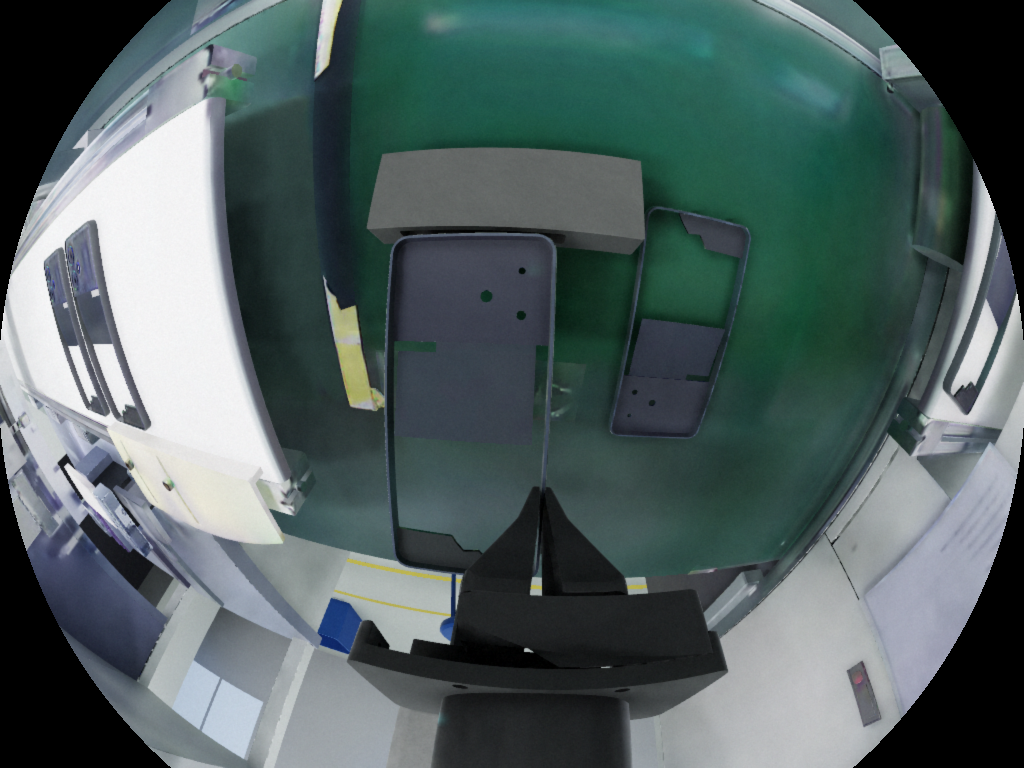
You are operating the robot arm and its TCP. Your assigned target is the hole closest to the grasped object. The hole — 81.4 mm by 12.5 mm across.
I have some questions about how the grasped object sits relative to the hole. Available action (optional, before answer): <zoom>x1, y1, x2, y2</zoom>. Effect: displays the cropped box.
<zoom>220, 140, 800, 720</zoom>
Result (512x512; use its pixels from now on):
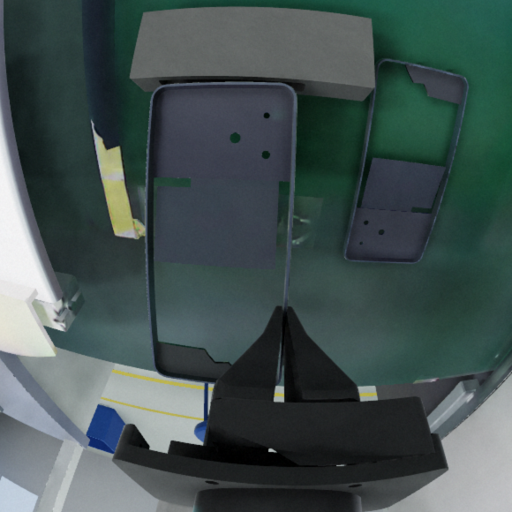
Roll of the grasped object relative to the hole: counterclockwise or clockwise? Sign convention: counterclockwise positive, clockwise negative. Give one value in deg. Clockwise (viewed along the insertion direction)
+1
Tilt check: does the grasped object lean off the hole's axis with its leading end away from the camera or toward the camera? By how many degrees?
Toward, 2°
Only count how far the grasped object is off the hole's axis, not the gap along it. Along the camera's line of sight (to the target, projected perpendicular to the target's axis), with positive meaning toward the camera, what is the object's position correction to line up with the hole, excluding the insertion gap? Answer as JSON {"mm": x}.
{"mm": -10.1}
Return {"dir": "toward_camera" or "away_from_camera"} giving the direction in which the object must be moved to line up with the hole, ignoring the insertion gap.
{"dir": "away_from_camera"}
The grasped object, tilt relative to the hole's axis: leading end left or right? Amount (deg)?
Left, 2°
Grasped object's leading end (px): (223, 83)
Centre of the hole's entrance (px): (230, 83)
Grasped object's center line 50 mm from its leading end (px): (217, 178)
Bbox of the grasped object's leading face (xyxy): [158, 82, 290, 87]
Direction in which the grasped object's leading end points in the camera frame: [0.04, -1.00, -0.08]
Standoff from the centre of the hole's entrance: 0.0042 m
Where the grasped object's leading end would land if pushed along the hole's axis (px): (223, 76)
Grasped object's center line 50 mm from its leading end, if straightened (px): (214, 178)
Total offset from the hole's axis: 0.0109 m
